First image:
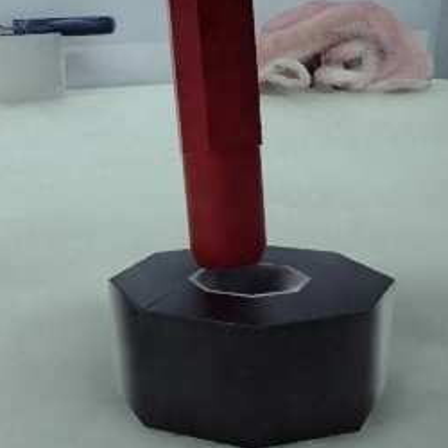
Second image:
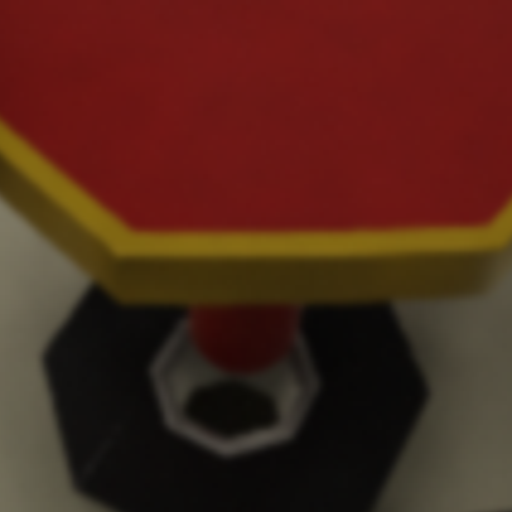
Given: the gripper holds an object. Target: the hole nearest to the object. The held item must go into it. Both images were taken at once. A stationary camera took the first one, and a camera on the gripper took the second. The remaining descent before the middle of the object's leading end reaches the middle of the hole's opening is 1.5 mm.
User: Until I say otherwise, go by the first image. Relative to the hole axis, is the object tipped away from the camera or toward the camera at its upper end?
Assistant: away
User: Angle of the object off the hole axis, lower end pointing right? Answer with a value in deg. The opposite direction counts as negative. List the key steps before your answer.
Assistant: Lower end at [229, 263]
30 mm back along its center line: [215, 81]
If it were straight, that would be at [234, 80]
The difference has a component of 19.4 px left
At about 6.3 px/mm, that's 19.4 / 6.3 = 3.1 mm
Its upper end leans asin(3.1 / 30) = 6° that way, so its lower end points right
Final answer: 6
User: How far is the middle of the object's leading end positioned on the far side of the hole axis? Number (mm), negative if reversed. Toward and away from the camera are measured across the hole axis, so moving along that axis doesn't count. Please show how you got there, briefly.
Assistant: The first image: lower end at [229, 263], hole at [248, 278]
The second image: lower end at [241, 338], hole at [235, 377]
Let g be the gap along the axis, d the offset away from the first image's camera, and s the offset to the right in the first image
s ≈ -3.2 mm
In the first image it looks 2.4 mm out along the axis: 0.96 g + 0.29 d = 2.4
In the second image it looks 0.2 mm across the axis (right is positive): 0.73 d + 0.69 s = 0.2
Solving: g = 1.5 mm, d = 3.3 mm
Final answer: 3.3
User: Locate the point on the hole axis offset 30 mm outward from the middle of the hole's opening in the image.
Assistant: [254, 92]
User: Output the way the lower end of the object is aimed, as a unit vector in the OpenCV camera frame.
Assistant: [0.12, 0.96, 0.27]
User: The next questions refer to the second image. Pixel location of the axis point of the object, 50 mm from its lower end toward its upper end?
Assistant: [274, 40]
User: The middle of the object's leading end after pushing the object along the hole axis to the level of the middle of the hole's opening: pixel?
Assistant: [241, 343]
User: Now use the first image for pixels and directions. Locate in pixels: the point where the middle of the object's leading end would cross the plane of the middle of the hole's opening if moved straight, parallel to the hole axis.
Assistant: [229, 272]
